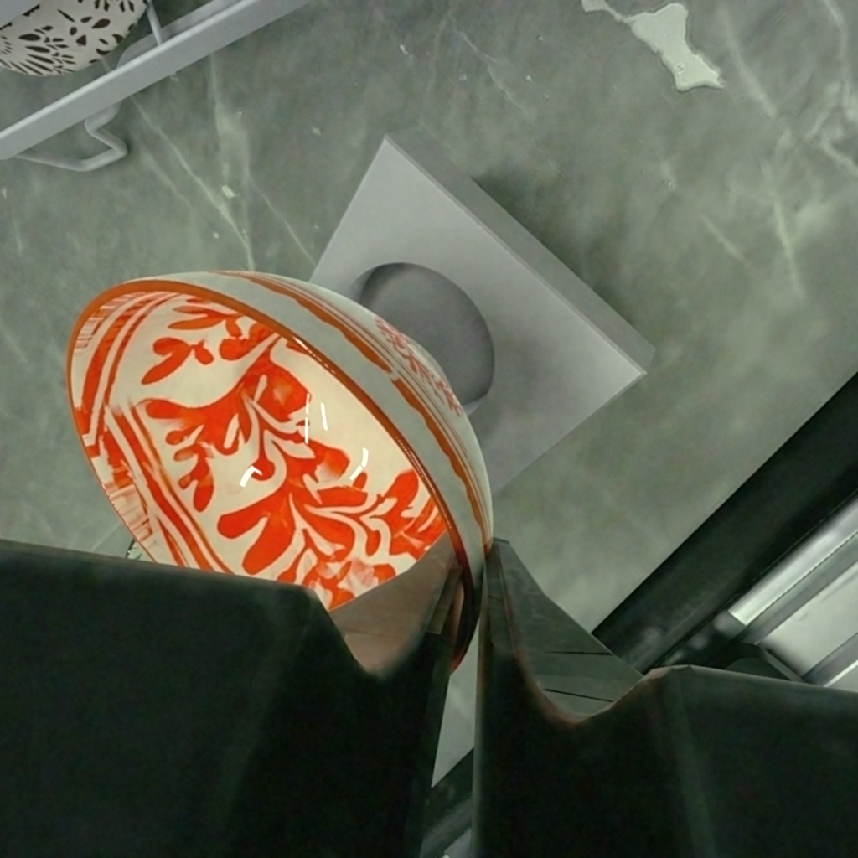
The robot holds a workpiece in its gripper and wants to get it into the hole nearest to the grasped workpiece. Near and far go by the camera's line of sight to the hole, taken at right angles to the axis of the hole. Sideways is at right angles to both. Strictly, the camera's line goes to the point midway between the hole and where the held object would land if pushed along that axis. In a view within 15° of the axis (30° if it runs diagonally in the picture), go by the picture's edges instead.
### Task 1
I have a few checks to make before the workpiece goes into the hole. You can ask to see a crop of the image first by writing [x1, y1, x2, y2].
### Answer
[110, 190, 510, 590]
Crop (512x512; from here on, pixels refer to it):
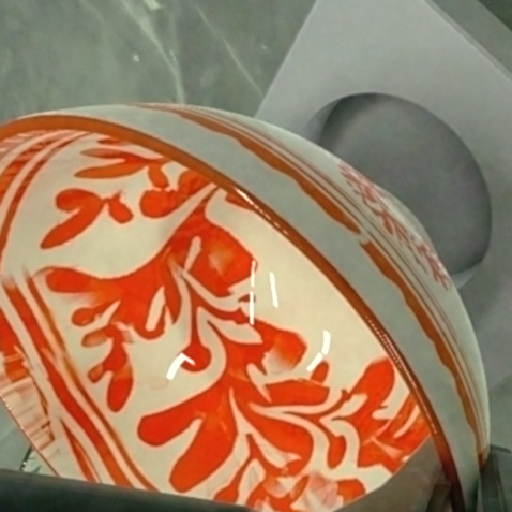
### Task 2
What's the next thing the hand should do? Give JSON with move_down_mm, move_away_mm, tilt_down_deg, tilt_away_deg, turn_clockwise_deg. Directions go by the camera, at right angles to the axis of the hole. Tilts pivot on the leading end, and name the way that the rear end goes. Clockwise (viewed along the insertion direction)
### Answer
{"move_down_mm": -5.6, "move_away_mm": -12.4, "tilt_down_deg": 1, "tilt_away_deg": -3, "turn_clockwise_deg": 0}
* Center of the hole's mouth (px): (386, 204)
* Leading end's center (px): (356, 263)
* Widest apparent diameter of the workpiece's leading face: 197 px
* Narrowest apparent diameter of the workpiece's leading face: 141 px
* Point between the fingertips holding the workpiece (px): (469, 435)
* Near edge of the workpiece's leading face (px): (414, 211)
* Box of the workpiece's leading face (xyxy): [276, 171, 444, 345]
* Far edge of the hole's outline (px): (326, 260)
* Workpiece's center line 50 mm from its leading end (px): (224, 383)
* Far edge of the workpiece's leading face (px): (308, 306)
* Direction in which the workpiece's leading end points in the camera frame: [0.47, -0.51, 0.73]
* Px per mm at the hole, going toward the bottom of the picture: 4.2
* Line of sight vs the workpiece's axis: 44°
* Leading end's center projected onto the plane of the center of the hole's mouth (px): (372, 248)
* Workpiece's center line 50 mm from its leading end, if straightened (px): (232, 381)
